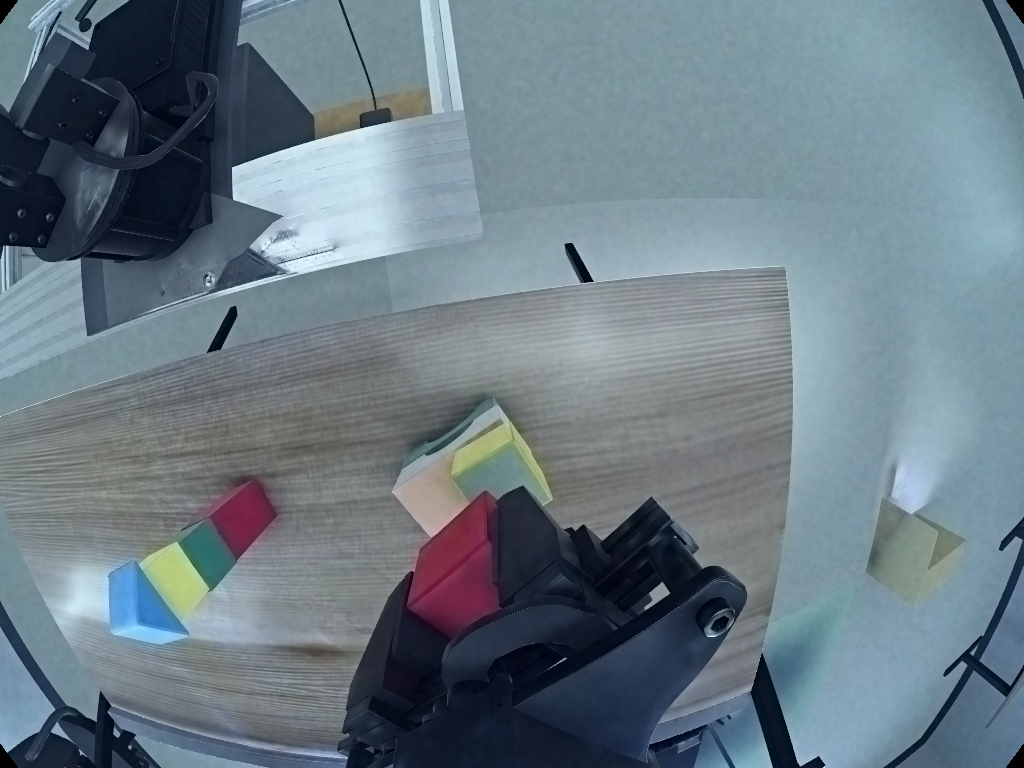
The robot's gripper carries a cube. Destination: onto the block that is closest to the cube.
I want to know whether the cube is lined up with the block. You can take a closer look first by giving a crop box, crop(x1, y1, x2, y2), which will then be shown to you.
crop(360, 320, 660, 620)
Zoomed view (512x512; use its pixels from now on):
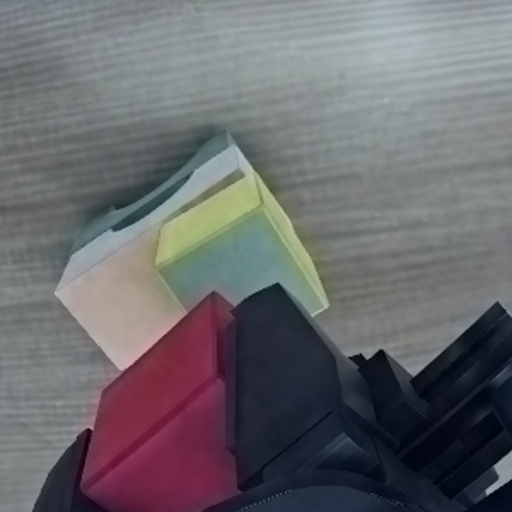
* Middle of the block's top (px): (242, 290)
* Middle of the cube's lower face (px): (212, 388)
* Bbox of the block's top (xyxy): [150, 202, 332, 369]
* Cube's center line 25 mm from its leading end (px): (214, 470)
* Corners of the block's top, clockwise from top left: (150, 269), (264, 202), (332, 307), (221, 369)
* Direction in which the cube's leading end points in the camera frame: [-0.07, -0.17, 0.98]
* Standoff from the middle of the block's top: 33.1 mm
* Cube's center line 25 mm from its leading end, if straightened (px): (215, 469)
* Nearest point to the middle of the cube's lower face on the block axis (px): (252, 361)
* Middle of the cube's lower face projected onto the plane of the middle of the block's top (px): (209, 312)
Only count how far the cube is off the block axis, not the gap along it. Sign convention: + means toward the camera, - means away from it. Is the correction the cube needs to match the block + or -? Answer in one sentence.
The correction is +.
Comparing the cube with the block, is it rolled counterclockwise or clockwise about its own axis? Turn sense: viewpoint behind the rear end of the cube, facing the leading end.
Counterclockwise
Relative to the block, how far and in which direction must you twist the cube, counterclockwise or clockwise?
Twist it 14° clockwise.
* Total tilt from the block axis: 0°
